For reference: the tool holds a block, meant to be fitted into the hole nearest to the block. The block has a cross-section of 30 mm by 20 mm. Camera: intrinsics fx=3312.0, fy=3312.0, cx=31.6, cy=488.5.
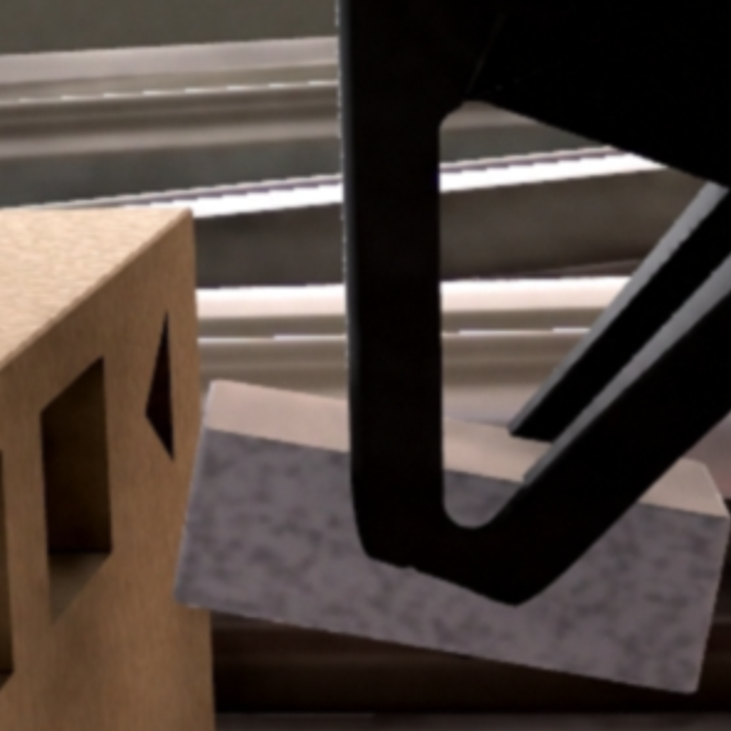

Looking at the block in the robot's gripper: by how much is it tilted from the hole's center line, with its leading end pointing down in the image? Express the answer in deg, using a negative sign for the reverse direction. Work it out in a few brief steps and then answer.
Leading end at (191, 486)
50 mm back along its center line: (630, 562)
If it were straight, that would be at (640, 486)
The difference has a component of 77.3 px down in the image
At about 9.0 px/mm, that's 77.3 / 9.0 = 8.6 mm
Its rear end leans asin(8.6 / 50) = 10° that way, so its leading end points up in the image
Answer: -10

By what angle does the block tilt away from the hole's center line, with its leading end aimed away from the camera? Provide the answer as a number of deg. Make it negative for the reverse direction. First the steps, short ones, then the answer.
If it were straight, the block would be seen about 80° from end-on
It's seen about 89° from end-on
Its rear end leans 89 - 80 = 9° farther from the camera, so its leading end points closer to the camera
Answer: -9

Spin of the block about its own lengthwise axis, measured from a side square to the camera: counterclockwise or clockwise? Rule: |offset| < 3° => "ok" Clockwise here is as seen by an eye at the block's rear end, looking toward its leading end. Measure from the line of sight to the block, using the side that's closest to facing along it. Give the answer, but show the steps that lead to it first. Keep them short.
Across its leading end, its midline runs from (177, 571) to (206, 401)
Square to the camera, that would run from (176, 573) to (206, 399)
So it's rolled about 13° counterclockwise
Answer: Counterclockwise

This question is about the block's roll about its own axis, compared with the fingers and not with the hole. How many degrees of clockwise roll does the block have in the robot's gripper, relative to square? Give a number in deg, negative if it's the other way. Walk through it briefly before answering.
Across its leading end, its midline runs from (177, 571) to (206, 401)
Square in the fingers, that would run from (177, 570) to (206, 401)
So it's rolled about 1° clockwise
Answer: 1
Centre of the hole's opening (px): (78, 485)
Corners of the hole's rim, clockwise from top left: (39, 411), (103, 353), (112, 551), (51, 627)
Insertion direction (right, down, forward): [-0.97, 0.00, 0.23]
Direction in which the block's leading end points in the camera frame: [-0.98, -0.17, 0.06]
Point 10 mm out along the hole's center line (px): (164, 485)
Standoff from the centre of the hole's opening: 13.2 mm
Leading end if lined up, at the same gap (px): (191, 485)
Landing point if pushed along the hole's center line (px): (78, 487)
